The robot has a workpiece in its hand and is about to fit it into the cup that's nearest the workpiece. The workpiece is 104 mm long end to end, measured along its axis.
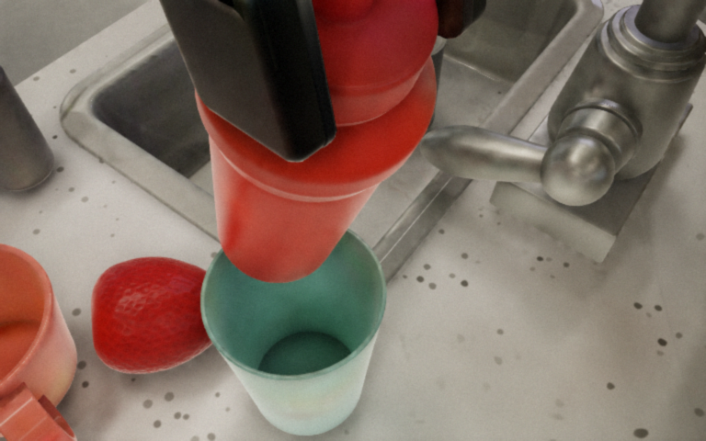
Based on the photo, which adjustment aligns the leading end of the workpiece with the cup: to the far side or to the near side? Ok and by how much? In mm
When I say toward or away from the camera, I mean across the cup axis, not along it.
16 mm to the near side
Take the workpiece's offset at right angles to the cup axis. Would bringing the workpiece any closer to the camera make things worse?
No
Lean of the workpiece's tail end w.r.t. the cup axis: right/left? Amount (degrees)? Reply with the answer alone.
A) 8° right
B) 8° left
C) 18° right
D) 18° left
A
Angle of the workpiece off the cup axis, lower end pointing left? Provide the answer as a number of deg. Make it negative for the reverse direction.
8
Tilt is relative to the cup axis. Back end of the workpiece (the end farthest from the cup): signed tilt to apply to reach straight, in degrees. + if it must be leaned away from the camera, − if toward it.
17°
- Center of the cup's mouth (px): [294, 289]
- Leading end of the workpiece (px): [277, 227]
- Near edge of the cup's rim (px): [307, 373]
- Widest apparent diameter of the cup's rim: 178 px
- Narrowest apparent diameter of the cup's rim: 155 px
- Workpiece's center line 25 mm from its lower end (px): [286, 192]
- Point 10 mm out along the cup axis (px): [291, 270]
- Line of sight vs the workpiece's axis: 20°
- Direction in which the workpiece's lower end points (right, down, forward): [-0.21, 0.34, 0.92]
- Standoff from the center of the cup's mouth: 5 mm
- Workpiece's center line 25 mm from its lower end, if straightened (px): [266, 167]
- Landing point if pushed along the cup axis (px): [279, 239]
